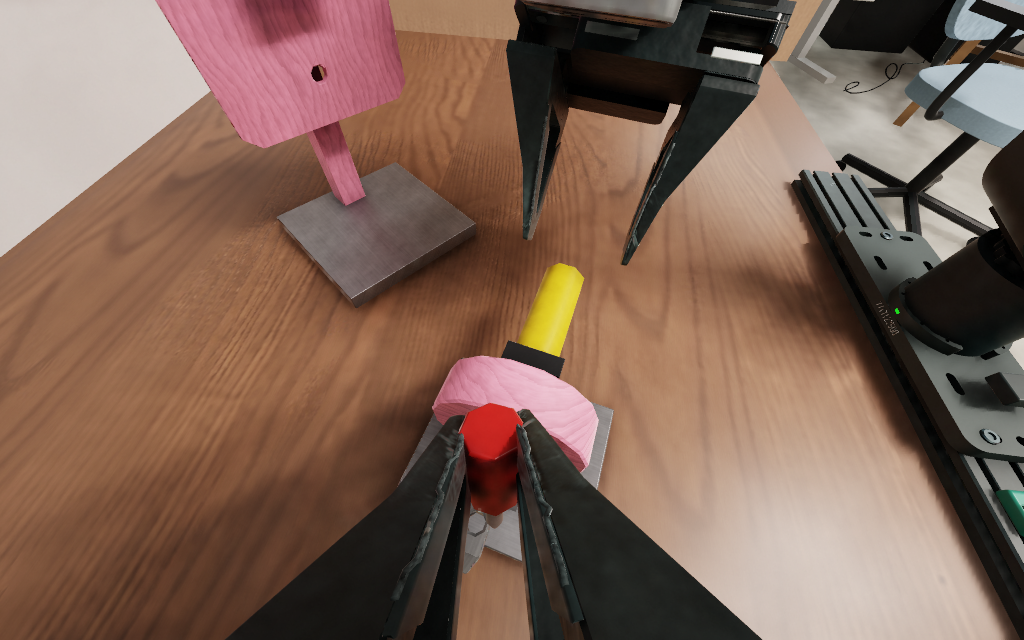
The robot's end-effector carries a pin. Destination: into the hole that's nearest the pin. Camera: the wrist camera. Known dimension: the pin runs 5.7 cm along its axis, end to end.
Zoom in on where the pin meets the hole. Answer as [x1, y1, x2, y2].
[440, 480, 540, 580]
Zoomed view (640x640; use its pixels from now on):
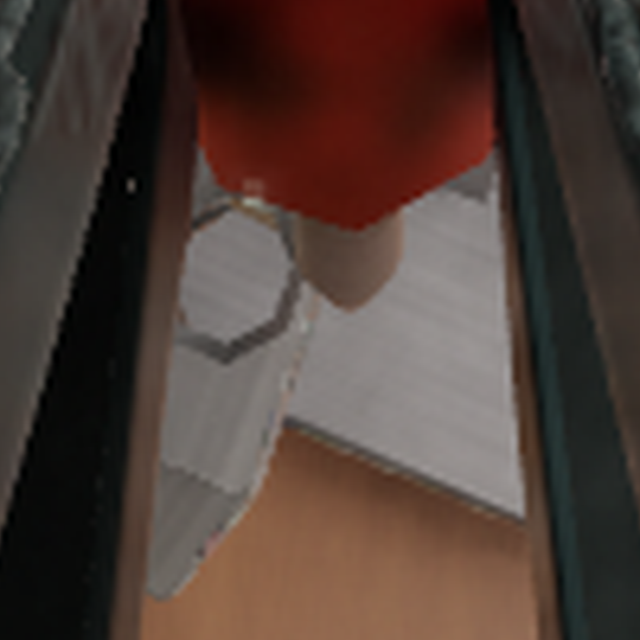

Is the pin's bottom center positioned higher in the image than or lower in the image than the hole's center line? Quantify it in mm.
2.1 mm lower

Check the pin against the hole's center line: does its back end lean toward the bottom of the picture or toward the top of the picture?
up

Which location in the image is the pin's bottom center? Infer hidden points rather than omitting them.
(350, 287)

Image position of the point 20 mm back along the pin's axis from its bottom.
(346, 118)

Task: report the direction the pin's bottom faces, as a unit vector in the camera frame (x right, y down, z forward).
[-0.02, 0.76, 0.65]

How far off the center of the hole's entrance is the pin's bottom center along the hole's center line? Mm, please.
Unclear from nearly end-on: roughly 6 to 22 mm. A side view would settle it.

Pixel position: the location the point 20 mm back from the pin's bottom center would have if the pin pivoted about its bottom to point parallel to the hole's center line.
(346, 251)

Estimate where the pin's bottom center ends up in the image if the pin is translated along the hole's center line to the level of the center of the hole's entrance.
(352, 308)
